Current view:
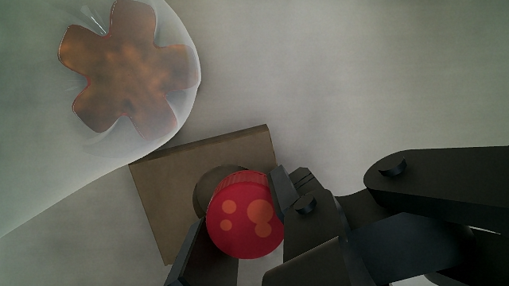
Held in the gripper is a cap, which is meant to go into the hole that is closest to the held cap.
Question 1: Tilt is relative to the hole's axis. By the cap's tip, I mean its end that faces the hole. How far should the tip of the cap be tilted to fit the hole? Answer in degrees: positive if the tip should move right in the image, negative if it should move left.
-3.3°
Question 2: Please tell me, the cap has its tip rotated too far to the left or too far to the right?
Too far to the right.
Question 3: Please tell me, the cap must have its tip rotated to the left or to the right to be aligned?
To the left.
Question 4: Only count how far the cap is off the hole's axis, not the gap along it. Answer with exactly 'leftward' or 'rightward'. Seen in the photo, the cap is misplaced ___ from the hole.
rightward
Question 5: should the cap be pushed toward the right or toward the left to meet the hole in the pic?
toward the left
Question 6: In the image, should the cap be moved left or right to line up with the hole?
Left
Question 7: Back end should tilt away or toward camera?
away
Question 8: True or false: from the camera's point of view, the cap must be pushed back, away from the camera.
True
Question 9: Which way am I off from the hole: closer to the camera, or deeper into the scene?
Closer to the camera.
